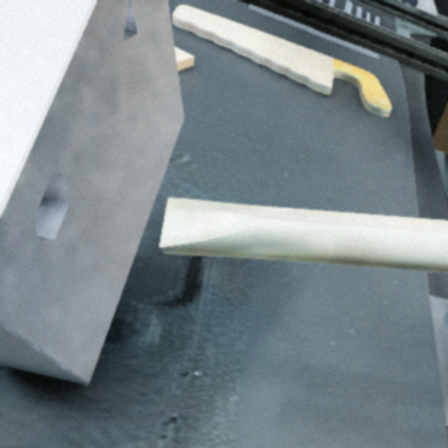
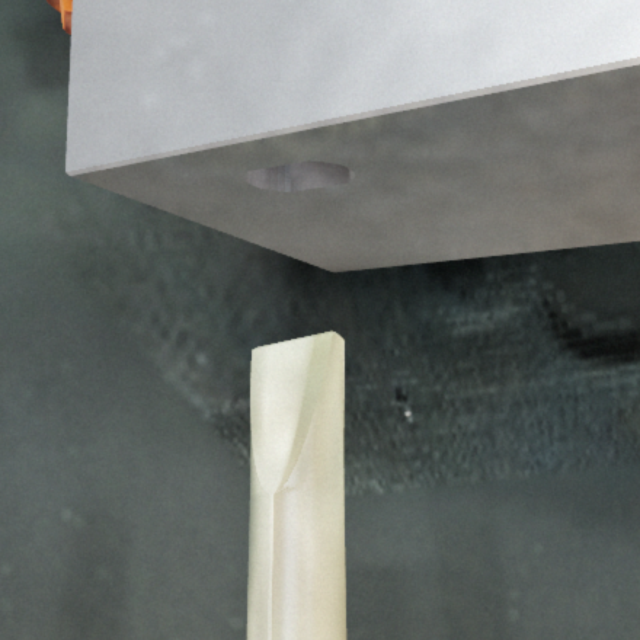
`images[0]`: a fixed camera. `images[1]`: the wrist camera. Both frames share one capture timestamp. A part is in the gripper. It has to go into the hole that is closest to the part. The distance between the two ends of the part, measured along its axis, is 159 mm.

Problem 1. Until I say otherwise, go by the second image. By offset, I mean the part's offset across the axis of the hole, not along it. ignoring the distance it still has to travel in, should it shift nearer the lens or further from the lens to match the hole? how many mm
further from the lens, 5 mm
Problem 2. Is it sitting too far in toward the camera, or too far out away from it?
Too far in toward the camera
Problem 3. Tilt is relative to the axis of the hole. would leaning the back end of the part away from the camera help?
yes
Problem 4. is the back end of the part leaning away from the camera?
no
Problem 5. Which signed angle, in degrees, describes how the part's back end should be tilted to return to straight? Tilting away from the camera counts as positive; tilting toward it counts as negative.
+15°
